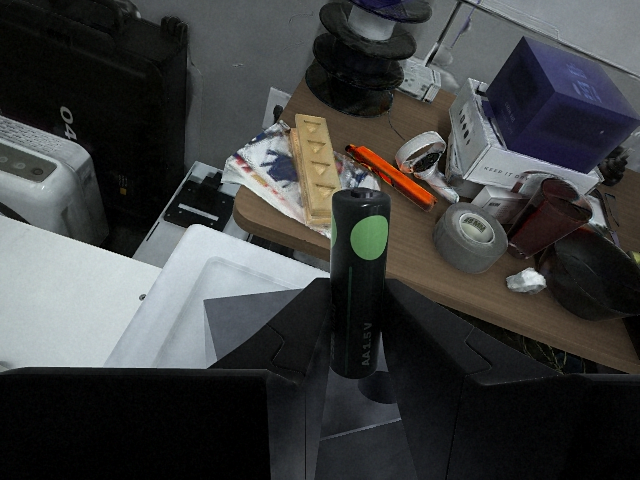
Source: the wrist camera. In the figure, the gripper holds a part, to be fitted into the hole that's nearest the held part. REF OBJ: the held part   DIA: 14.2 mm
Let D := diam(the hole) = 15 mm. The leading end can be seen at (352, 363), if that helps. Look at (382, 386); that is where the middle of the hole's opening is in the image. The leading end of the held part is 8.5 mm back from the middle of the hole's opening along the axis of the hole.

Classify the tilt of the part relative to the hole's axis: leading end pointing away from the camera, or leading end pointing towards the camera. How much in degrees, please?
Away, 4°
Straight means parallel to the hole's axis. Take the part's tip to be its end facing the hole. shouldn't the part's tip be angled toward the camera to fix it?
yes
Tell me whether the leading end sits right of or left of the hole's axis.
Left
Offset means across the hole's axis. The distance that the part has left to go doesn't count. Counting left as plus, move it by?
-9.2 mm
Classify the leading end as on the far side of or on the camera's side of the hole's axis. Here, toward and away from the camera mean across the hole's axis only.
Camera's side
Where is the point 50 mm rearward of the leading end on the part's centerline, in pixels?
(361, 192)
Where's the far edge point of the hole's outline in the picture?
(383, 371)
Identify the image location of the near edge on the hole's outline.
(382, 403)
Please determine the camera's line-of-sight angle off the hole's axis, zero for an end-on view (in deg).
53°
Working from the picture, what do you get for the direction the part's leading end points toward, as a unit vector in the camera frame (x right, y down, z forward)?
[-0.01, 0.93, 0.37]
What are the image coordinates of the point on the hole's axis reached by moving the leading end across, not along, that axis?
(385, 361)
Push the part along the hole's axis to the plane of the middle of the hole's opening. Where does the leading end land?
(350, 388)
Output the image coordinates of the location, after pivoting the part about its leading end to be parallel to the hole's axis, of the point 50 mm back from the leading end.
(368, 189)
